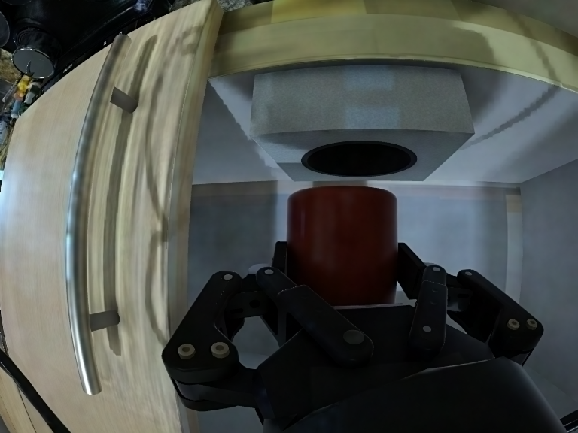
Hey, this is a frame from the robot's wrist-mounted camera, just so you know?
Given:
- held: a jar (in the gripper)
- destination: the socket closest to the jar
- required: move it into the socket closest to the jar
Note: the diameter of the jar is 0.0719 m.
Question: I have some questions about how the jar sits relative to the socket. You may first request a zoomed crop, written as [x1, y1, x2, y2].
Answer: [220, 110, 490, 380]
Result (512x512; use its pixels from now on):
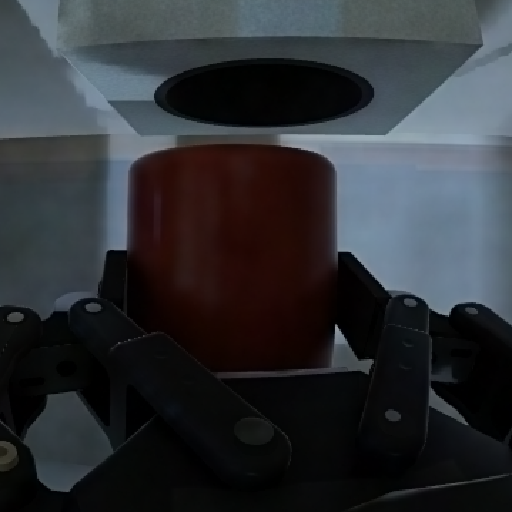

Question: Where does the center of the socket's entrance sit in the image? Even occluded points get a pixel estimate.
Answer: (264, 100)

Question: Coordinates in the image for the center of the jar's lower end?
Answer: (232, 162)

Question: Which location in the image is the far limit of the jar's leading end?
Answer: (235, 177)

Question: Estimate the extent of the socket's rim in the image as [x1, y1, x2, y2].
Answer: [165, 63, 362, 125]

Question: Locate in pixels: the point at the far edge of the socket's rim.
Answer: (262, 125)

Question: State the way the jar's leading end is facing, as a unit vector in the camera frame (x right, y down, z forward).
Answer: [0.02, -1.00, 0.09]

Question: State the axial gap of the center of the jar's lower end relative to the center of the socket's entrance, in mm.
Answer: 24.9 mm

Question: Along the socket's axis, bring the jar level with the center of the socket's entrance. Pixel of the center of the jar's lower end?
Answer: (231, 94)

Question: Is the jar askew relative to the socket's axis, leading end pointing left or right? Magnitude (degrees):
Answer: Left, 0.3°

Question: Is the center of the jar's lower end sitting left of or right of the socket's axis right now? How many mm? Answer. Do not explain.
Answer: Left, 12.0 mm

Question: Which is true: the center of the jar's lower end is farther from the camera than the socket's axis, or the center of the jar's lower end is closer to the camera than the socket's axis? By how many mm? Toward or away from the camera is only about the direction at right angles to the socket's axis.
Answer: Closer, 7.8 mm

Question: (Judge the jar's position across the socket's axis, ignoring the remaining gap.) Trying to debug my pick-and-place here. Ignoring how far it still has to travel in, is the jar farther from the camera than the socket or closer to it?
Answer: Closer

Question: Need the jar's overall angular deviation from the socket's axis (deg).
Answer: 0.3°
